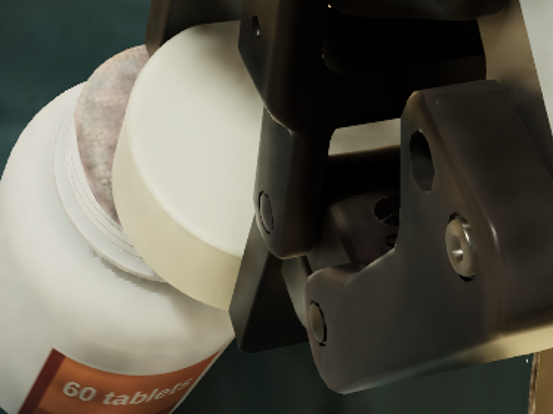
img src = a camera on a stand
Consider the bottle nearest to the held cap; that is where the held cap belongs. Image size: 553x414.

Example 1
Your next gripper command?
Swing the held cap's top 5° right and 6° down in the image, pivoting on its leading end. Move the held cap 9.3 mm left and 8.8 mm up in the image. Then slide it straight on.
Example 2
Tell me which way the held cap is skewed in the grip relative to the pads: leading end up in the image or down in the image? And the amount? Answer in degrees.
Can't tell exactly from this view: somewhere between 16° up and 69° down. I'd look again from closer, or from another side.
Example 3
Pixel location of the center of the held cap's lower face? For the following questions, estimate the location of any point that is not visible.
[252, 189]
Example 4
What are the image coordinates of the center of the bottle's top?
[190, 142]
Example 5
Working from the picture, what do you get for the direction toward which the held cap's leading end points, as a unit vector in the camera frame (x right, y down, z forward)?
[-0.23, 0.50, 0.84]
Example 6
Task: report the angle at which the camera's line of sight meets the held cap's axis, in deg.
33
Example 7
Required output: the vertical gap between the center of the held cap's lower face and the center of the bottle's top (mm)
3.9
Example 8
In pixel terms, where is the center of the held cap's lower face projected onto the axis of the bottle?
[196, 131]
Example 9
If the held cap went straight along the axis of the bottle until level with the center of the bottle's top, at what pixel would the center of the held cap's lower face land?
[246, 199]
